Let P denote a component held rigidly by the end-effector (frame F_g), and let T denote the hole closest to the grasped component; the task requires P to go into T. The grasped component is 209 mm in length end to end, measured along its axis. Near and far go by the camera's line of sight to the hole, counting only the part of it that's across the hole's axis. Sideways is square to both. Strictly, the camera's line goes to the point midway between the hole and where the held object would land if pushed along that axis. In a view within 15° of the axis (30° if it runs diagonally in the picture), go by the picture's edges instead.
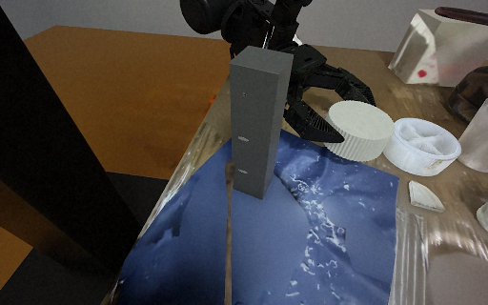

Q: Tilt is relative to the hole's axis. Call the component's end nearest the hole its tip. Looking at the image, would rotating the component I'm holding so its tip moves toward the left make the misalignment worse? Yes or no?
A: Yes

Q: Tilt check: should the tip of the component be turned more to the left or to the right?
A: right
